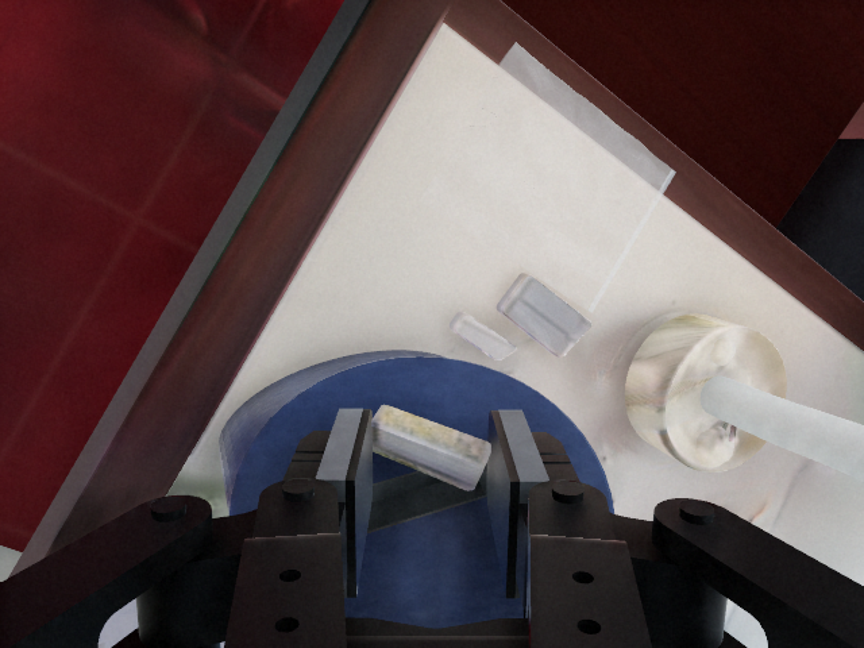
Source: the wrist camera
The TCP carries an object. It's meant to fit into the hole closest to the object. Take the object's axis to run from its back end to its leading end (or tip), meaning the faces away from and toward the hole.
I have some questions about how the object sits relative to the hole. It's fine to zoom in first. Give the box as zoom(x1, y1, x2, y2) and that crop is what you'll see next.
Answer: zoom(270, 300, 550, 580)
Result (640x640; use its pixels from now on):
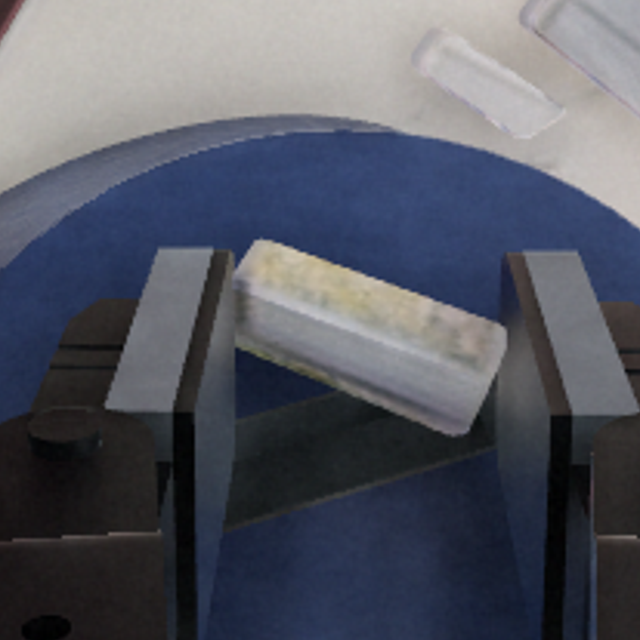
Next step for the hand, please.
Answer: Twist the object 44° counterclockwise, as seen from its back end. Then guide it straight in.
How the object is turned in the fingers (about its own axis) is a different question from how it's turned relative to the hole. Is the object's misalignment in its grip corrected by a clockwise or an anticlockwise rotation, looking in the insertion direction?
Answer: Anticlockwise
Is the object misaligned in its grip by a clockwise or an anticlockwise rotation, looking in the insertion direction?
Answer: Clockwise
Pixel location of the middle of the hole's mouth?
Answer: (352, 438)
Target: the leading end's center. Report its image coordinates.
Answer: (356, 373)
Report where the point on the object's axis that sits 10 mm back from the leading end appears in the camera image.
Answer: (360, 309)
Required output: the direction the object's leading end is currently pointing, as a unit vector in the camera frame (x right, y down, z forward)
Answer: [-0.04, 0.72, 0.69]
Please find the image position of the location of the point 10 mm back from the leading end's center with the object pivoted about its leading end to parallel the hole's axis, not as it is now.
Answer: (360, 309)
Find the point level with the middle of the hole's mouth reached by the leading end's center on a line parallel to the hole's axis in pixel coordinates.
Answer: (352, 437)
